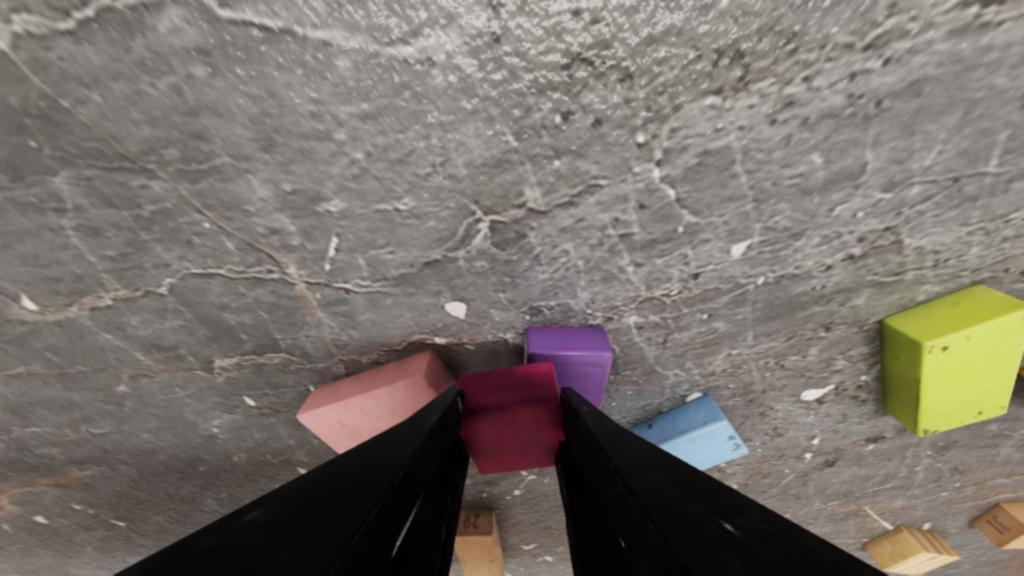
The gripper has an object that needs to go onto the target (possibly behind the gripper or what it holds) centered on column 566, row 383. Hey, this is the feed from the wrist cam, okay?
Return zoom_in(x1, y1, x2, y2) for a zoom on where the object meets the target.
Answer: zoom_in(310, 240, 640, 570)
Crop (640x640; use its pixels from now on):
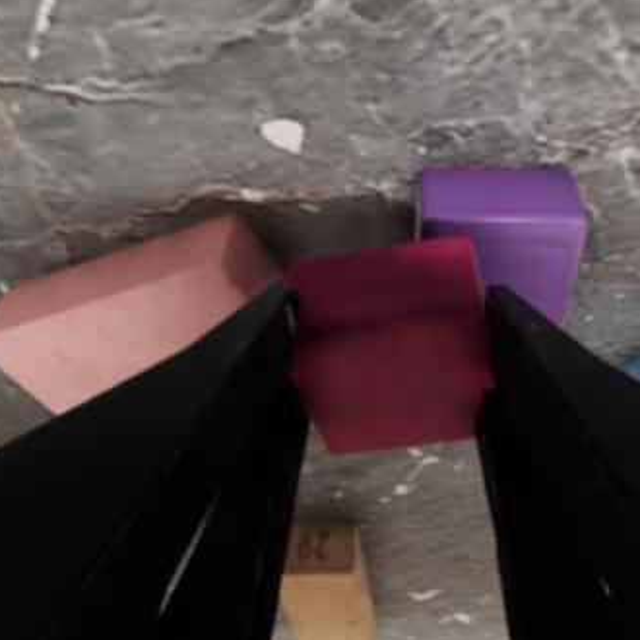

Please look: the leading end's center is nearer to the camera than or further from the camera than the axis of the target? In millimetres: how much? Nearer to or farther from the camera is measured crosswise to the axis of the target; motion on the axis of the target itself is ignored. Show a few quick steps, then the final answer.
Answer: Leading end at x=397, y=310, target at x=497, y=277
Gap along the axis ≈ 10.1 mm
Pushed straight on, it lands at x=397, y=266
Its miss has a component of 19.2 px nearer to the camera
Scale that way ≈ 3.77 px/mm
Offset = 19.2 / 3.77 = 5.1 mm
Answer: nearer, 5.1 mm

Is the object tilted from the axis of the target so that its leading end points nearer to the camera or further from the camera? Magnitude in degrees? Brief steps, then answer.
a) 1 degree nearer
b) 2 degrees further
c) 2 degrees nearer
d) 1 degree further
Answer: If it were straight, the object would be seen about 50° from end-on
It's seen about 48° from end-on
Its rear end leans 50 - 48 = 2° nearer to the camera, so its leading end points further from the camera
Answer: b

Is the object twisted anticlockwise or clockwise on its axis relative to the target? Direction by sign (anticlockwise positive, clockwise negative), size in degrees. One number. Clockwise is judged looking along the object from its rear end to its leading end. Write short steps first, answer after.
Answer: Across its leading end, its midline runs from x=313, y=323 to x=484, y=297
Matched to the target, that would run from x=309, y=309 to x=484, y=311
So it's rolled about 13° anticlockwise
Answer: 13

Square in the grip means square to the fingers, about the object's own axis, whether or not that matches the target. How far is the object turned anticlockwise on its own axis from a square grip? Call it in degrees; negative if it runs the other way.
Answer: 12

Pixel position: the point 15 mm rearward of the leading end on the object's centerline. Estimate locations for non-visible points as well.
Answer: x=397, y=389

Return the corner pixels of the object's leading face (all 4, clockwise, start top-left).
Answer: x=287, y=260, x=470, y=230, x=496, y=355, x=335, y=378

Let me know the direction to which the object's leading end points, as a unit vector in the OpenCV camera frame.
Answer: [0.00, -0.48, 0.88]

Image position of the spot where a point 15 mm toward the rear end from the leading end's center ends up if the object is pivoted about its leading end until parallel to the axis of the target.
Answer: x=397, y=391

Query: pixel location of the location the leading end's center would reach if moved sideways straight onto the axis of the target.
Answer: x=506, y=321
